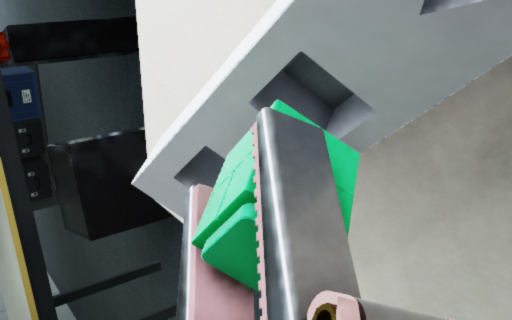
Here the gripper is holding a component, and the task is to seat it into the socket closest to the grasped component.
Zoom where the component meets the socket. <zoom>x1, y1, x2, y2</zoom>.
<zoom>170, 20, 390, 240</zoom>
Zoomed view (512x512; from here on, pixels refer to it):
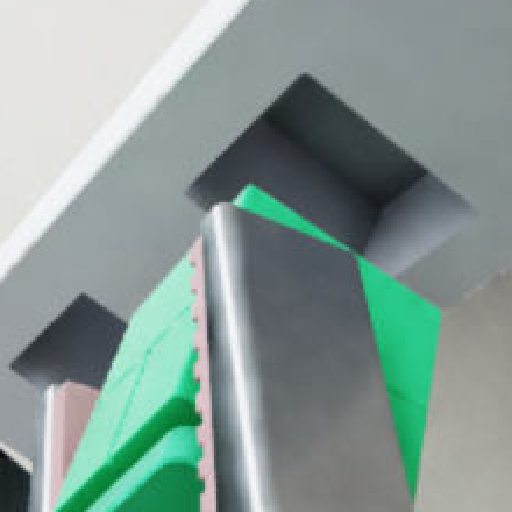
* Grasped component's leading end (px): (281,313)
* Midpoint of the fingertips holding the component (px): (187,343)
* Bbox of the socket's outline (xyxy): [181, 71, 482, 314]
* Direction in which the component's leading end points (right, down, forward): [0.23, -0.67, 0.71]

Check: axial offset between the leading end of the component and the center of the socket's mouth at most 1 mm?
No
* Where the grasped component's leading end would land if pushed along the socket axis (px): (321,215)
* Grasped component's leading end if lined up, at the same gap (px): (284,302)

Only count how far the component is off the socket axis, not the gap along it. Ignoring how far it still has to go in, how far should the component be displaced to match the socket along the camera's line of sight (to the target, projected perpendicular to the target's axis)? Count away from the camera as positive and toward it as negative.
-2.5 mm

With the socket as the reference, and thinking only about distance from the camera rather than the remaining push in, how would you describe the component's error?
Further from the camera than the target

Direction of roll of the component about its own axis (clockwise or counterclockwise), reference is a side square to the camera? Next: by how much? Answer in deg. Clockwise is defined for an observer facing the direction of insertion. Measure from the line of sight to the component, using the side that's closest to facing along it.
23 deg clockwise

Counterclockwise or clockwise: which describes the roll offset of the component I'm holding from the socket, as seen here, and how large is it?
Counterclockwise, 3°.

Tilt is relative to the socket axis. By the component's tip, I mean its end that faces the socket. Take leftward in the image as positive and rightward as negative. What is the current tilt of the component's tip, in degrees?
4°

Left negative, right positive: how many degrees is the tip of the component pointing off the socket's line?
-4°

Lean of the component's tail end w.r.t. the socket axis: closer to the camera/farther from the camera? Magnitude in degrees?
6 deg closer

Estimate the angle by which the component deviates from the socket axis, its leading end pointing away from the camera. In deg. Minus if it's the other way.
6
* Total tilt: 7 deg
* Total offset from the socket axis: 2.5 mm
